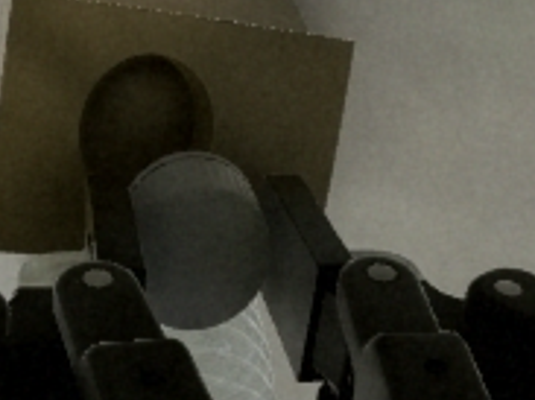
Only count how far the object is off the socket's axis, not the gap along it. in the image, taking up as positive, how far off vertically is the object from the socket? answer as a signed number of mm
-16.6 mm
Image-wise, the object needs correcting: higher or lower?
Higher
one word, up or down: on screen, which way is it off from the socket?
down
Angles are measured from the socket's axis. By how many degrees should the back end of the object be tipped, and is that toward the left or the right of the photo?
13°, toward the right.
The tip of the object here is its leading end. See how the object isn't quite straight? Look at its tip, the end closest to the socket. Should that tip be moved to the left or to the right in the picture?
Left
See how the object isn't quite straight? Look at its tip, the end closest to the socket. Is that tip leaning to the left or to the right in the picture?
Right
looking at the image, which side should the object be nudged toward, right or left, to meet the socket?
left
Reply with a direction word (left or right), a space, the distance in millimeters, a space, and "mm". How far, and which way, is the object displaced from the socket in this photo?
right 5.7 mm
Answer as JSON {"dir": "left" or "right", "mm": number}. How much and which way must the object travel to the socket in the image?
{"dir": "left", "mm": 5.7}
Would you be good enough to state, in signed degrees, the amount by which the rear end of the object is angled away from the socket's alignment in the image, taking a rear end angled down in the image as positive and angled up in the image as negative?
+9°
